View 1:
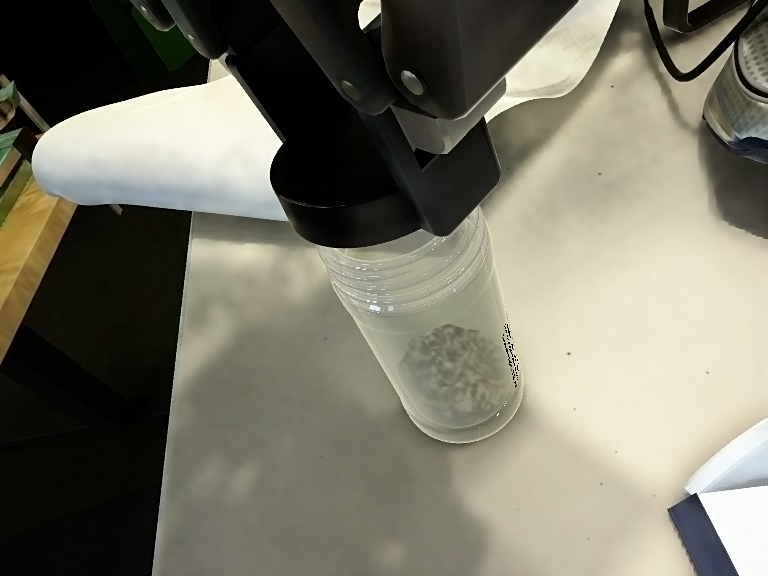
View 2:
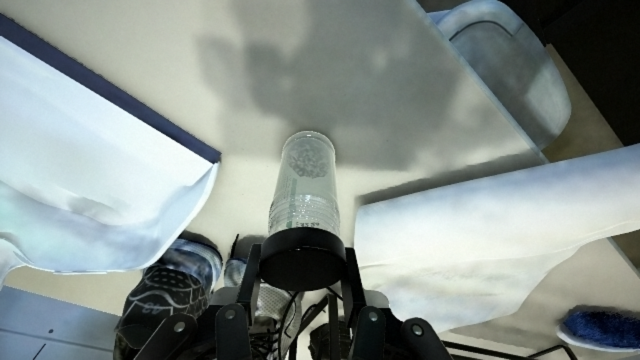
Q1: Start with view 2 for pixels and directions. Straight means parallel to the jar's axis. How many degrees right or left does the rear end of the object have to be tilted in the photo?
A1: 3° left.
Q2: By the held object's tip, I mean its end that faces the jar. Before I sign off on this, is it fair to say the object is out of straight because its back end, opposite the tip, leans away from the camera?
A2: Yes
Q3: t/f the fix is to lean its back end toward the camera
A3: true
